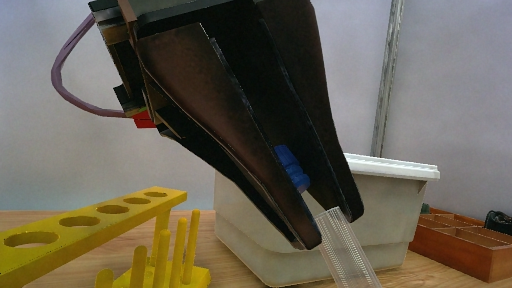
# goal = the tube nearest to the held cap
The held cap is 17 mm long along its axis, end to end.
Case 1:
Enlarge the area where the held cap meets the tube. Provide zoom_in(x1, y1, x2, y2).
zoom_in(260, 160, 360, 260)
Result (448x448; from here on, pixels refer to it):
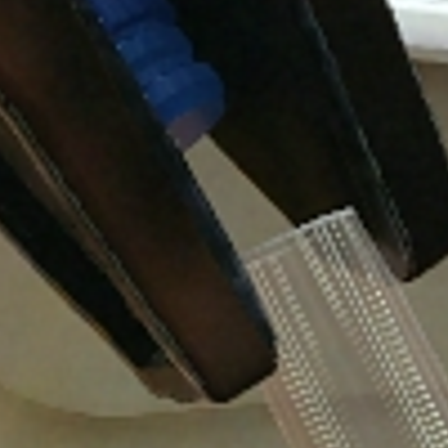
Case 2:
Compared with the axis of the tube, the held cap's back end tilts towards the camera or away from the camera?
away
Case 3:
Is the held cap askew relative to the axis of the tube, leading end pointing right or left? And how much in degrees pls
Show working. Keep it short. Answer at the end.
Leading end at x=178, y=137
10 mm back along its center line: x=104, y=43
If it were straight, that would be at x=125, y=27
The difference has a component of 25.5 px left
At about 12.17 px/mm, that's 25.5 / 12.17 = 2.1 mm
Its back end leans asin(2.1 / 10) = 12° that way, so its leading end points right
=> 12° right
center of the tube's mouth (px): x=283, y=242
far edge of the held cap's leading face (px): x=188, y=153
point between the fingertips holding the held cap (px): x=248, y=300
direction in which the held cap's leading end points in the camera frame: [0.53, 0.70, -0.48]
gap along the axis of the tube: 10.6 mm
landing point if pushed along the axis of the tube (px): x=239, y=265
